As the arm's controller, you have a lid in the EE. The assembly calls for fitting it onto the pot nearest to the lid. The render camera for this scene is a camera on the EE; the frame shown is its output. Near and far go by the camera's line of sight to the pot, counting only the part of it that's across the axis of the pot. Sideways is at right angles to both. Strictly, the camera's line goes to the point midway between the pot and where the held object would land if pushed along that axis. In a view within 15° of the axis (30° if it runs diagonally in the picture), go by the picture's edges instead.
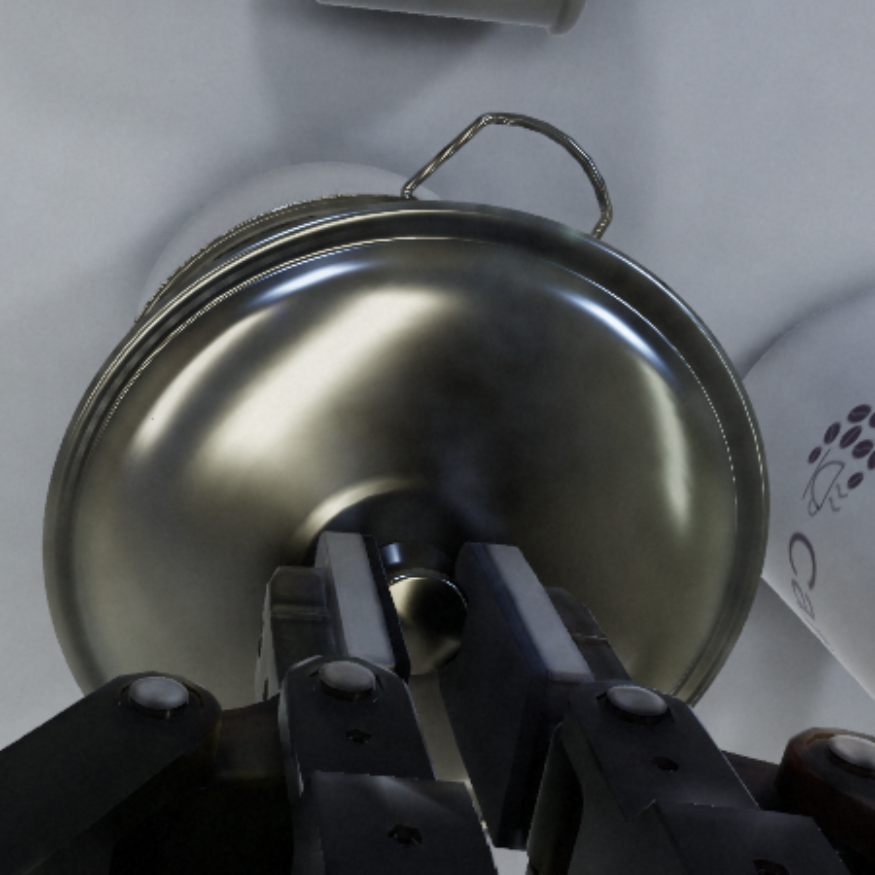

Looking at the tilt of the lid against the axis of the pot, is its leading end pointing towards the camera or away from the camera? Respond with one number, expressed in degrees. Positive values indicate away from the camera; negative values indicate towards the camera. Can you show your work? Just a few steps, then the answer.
If it were straight, the lid would be seen about 26° from end-on
It's seen about 27° from end-on
Its tail end leans 27 - 26 = 1° away from the camera, so its leading end points towards the camera
So: -1

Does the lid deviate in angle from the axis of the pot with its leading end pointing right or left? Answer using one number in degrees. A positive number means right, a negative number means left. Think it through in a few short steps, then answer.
Leading end at [395, 562]
10 mm back along its center line: [405, 596]
If it were straight, that would be at [405, 595]
The difference has a component of 0.8 px left
At about 7.89 px/mm, that's 0.8 / 7.89 = 0.1 mm
Its tail end leans asin(0.1 / 10) = 1° that way, so its leading end points right
So: 1

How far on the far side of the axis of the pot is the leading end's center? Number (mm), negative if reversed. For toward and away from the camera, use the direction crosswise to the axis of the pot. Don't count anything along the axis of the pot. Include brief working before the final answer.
Leading end at [395, 562], pot at [345, 446]
Gap along the axis ≈ 75.2 mm
Pushed straight on, it lands at [339, 395]
Its miss has a component of 49.7 px towards the camera
Scale that way ≈ 4.91 px/mm
Offset = 49.7 / 4.91 = 10.1 mm
So: -10.1
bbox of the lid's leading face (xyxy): [44, 200, 766, 848]
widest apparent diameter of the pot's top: 504 px
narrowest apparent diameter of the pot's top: 460 px
